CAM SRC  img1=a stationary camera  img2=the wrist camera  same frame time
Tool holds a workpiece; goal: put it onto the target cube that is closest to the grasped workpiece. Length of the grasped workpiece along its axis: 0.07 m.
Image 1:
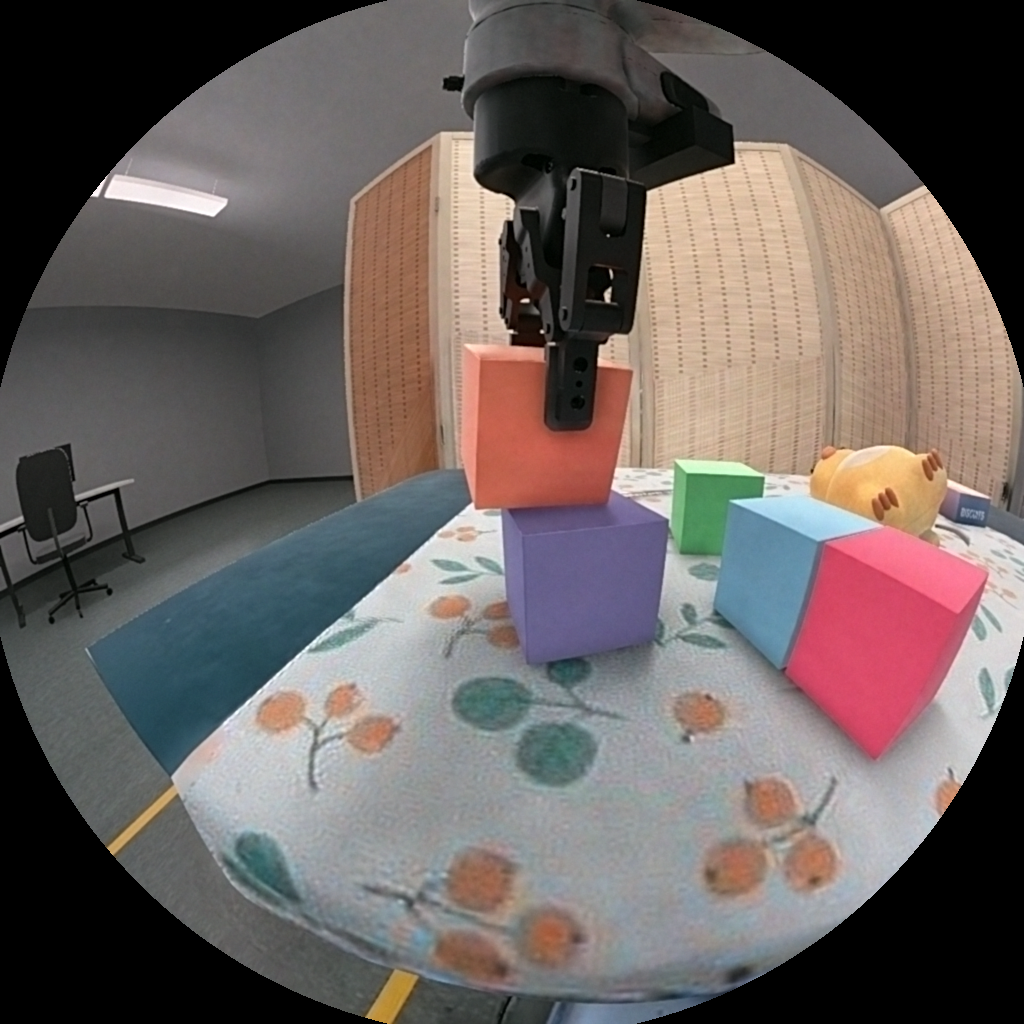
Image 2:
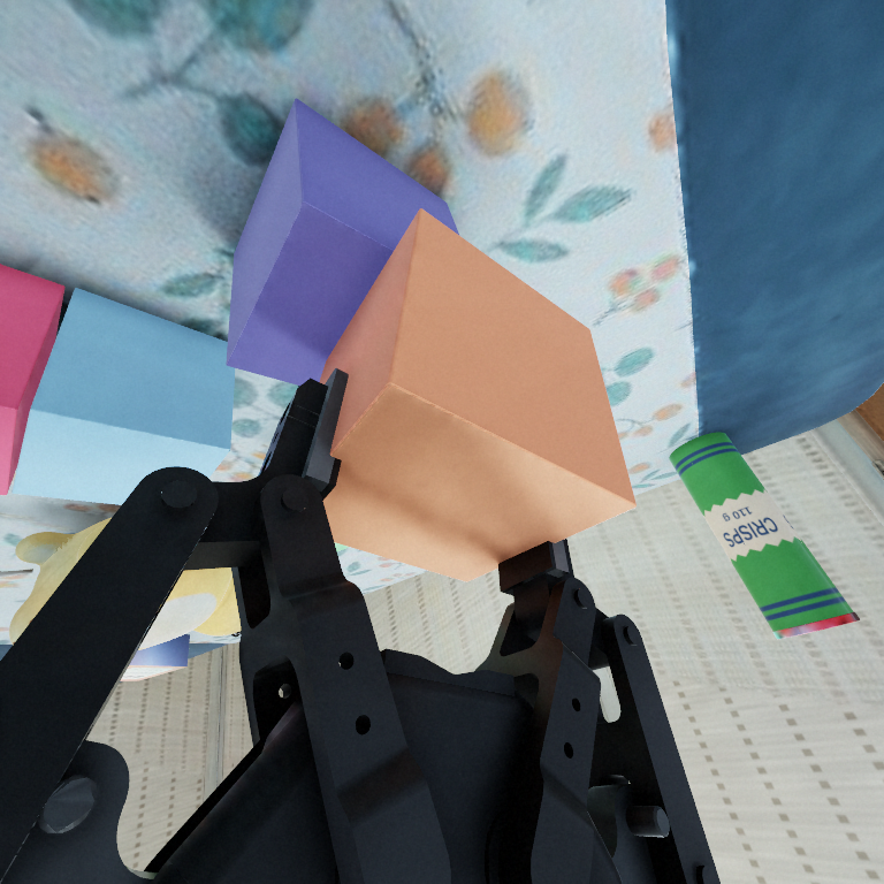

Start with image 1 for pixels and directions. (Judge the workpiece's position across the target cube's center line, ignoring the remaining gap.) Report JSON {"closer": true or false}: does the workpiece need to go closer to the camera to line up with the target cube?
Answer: {"closer": true}
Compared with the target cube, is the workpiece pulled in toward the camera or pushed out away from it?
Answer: Pushed out
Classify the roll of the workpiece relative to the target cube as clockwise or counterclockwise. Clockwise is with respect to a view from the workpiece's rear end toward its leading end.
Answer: counterclockwise
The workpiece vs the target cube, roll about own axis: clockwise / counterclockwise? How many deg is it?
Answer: counterclockwise, 4°
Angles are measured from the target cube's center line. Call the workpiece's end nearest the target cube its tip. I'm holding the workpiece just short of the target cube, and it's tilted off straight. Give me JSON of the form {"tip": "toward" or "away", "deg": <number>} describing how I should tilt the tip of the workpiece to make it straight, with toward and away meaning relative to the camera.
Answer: {"tip": "toward", "deg": 14}
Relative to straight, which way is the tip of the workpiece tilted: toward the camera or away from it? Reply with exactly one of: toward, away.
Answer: away
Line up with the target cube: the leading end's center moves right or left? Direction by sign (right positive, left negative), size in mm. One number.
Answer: 26.1
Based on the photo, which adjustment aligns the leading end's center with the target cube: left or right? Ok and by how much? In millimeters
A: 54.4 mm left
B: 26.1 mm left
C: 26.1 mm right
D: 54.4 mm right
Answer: C
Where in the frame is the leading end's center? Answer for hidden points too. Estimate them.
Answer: (527, 476)
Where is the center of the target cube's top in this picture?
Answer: (575, 506)
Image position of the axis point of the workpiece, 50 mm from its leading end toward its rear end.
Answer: (536, 390)
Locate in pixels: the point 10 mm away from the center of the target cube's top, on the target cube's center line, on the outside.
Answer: (575, 487)
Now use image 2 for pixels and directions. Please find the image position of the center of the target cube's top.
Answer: (356, 334)
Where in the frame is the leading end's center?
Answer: (450, 346)
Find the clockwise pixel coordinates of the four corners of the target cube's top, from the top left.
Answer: (304, 200), (488, 302), (386, 411), (225, 366)
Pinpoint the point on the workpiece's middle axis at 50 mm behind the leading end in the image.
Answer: (444, 455)
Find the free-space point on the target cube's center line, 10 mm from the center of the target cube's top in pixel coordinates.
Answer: (359, 353)
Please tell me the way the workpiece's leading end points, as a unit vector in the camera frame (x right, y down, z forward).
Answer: [0.05, -0.79, 0.61]
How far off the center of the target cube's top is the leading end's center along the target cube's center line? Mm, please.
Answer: 12.5 mm
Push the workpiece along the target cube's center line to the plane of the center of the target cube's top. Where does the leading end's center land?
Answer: (443, 322)
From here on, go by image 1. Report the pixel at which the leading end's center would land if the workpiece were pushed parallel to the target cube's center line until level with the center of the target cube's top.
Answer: (528, 497)
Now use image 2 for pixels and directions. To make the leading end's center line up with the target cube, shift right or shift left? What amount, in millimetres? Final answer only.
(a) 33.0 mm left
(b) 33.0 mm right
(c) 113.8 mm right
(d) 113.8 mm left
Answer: a
